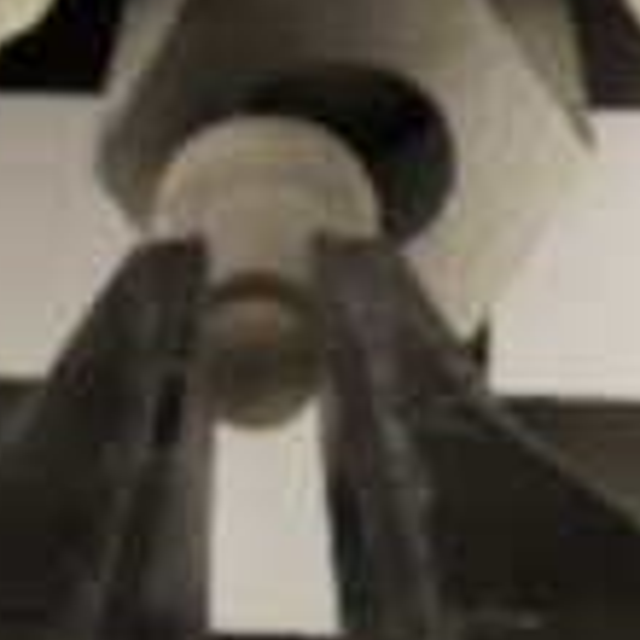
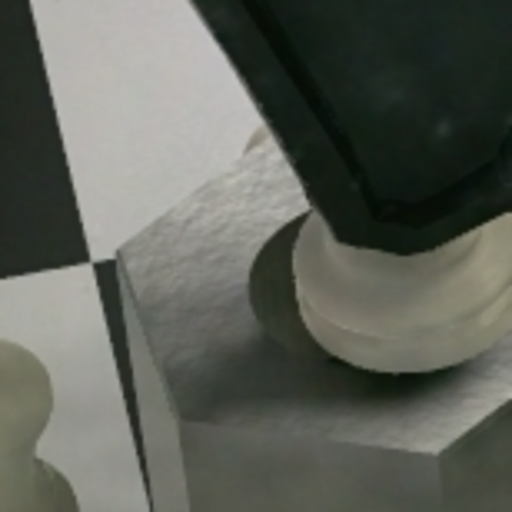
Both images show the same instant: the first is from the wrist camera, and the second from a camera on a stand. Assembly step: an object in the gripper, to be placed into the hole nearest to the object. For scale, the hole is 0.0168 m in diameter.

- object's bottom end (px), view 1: (266, 210)
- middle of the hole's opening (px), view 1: (339, 163)
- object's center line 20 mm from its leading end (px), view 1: (255, 363)
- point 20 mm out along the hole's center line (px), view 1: (336, 316)
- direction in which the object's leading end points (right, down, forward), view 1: [0.07, -0.44, 0.90]
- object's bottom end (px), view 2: (415, 295)
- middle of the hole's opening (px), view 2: (369, 279)
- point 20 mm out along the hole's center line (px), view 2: (342, 68)
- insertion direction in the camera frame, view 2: [0.17, 0.72, 0.67]
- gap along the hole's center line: 2.7 mm
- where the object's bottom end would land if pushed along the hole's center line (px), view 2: (418, 322)
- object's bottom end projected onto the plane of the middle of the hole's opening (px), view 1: (267, 191)
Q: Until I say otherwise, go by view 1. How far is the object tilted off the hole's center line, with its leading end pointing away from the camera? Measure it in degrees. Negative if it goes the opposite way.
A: 1.4
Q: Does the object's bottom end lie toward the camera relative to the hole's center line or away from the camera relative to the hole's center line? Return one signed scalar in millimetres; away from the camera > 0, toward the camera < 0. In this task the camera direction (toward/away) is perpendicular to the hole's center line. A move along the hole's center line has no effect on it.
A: 2.7
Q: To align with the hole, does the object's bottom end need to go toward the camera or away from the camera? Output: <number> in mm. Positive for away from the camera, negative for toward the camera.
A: -2.7
